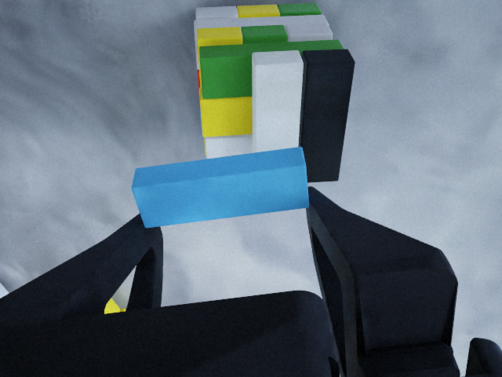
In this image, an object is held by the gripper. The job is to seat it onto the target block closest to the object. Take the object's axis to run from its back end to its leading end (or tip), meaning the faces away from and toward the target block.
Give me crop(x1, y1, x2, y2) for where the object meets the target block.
crop(90, 0, 360, 270)
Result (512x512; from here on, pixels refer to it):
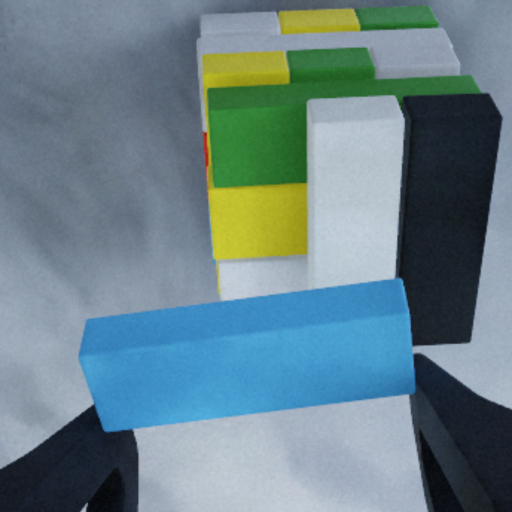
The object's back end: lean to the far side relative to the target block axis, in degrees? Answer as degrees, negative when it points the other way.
-1
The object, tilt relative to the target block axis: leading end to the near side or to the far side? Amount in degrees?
far side, 1°
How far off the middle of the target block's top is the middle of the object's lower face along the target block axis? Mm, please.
39 mm
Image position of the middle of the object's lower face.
[250, 336]
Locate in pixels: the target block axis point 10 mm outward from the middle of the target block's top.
[262, 251]
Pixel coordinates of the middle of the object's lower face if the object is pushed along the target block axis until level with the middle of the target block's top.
[239, 212]
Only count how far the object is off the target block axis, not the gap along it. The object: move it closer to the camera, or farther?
Farther
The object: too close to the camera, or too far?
Too close
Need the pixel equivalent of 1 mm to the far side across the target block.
4.4
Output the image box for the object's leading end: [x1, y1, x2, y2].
[85, 275, 409, 393]
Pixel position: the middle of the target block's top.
[259, 223]
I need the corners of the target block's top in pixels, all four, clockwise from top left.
[206, 189], [307, 182], [309, 256], [212, 262]
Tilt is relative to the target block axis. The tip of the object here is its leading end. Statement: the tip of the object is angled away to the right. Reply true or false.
true
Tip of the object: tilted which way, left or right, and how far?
3° to the right
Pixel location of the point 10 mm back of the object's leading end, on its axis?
[250, 375]
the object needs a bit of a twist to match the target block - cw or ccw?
cw
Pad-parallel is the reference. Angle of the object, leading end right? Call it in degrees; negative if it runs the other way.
0
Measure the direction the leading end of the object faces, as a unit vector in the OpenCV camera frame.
[-0.04, -0.62, 0.78]
